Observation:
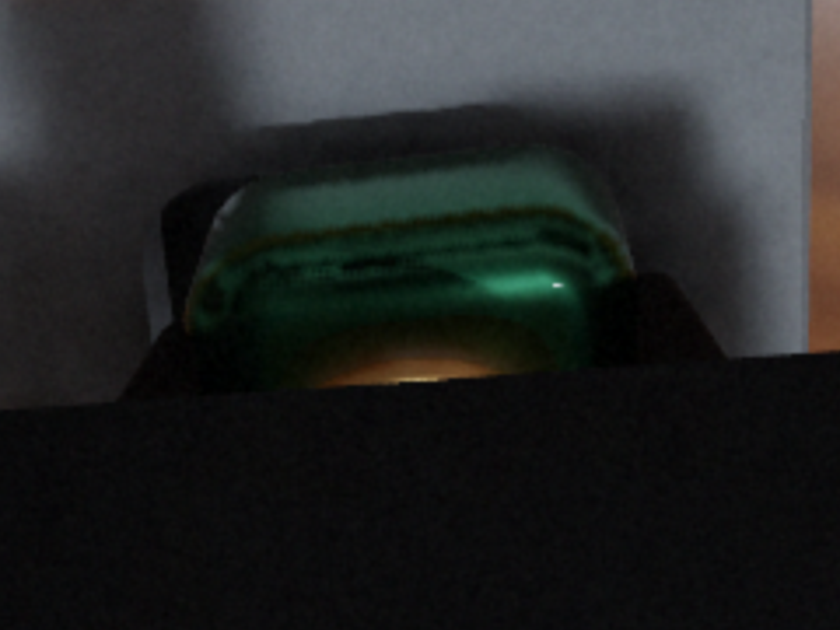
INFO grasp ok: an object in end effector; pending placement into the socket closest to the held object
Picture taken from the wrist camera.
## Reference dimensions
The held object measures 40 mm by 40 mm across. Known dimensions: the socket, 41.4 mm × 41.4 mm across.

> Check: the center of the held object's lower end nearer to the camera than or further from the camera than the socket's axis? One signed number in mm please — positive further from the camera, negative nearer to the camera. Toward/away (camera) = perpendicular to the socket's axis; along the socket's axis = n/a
-4
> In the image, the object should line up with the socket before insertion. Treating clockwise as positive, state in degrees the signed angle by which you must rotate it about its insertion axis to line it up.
+4°
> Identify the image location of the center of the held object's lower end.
(430, 338)
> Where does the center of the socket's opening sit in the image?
(362, 364)
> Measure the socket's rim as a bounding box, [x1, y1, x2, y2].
[131, 160, 573, 554]
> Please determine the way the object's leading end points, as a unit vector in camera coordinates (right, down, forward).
[-0.07, -0.37, 0.93]
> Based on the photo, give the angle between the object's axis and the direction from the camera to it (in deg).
24°
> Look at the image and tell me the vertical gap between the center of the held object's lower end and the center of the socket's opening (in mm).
2 mm
